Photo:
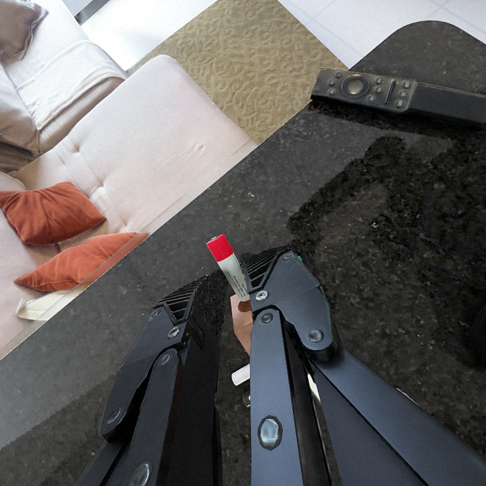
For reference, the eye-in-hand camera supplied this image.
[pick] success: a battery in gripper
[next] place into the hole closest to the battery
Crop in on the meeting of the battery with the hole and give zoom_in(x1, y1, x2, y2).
zoom_in(180, 220, 300, 340)
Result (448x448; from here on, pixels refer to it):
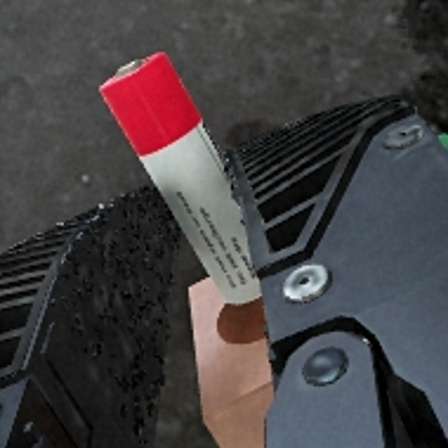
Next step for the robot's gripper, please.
Tilt the battery's tail end 6 deg towards the camera, pivoting on its leading end. Then slide it straight in.
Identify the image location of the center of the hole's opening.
[259, 306]
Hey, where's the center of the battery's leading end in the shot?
[254, 282]
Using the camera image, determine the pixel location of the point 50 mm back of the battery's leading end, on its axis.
[128, 65]
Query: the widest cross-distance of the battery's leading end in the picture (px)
71 px
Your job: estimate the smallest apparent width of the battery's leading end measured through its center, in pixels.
31 px
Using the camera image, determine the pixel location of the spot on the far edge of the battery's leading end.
[247, 269]
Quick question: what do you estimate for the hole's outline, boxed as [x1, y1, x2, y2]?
[216, 272, 304, 344]
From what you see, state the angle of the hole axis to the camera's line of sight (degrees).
57 deg
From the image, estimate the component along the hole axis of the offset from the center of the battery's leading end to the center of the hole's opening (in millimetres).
4.3 mm
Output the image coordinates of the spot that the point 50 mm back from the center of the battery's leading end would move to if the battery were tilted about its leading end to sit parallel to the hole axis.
[132, 68]
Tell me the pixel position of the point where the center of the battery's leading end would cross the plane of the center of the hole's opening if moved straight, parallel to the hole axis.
[264, 298]
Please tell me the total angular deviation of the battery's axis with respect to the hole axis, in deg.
6 deg
